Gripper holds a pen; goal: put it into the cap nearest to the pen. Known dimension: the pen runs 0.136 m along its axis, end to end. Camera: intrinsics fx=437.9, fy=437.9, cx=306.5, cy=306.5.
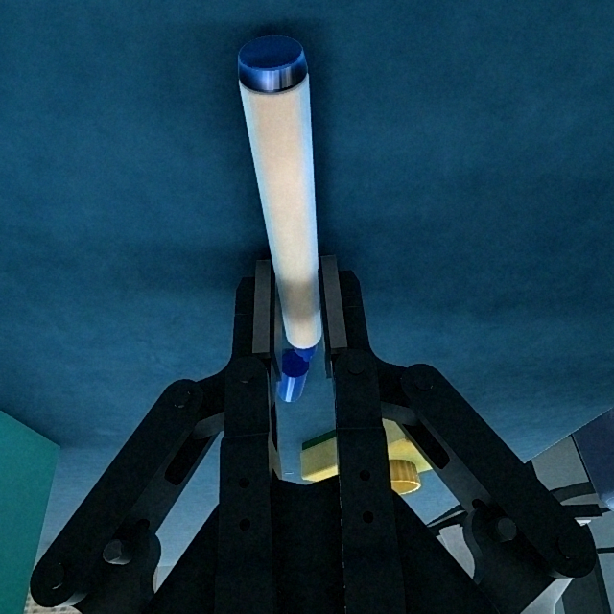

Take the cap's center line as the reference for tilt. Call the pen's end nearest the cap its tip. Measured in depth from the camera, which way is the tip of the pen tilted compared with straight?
Away from the camera
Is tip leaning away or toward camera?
away
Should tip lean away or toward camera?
toward
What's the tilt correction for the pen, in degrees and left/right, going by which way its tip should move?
9° left
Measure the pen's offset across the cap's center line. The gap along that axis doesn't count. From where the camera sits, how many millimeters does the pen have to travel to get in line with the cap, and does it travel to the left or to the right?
5 mm, to the left
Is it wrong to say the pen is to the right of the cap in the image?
No
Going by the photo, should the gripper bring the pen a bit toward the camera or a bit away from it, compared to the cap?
A bit toward the camera, 1 mm.
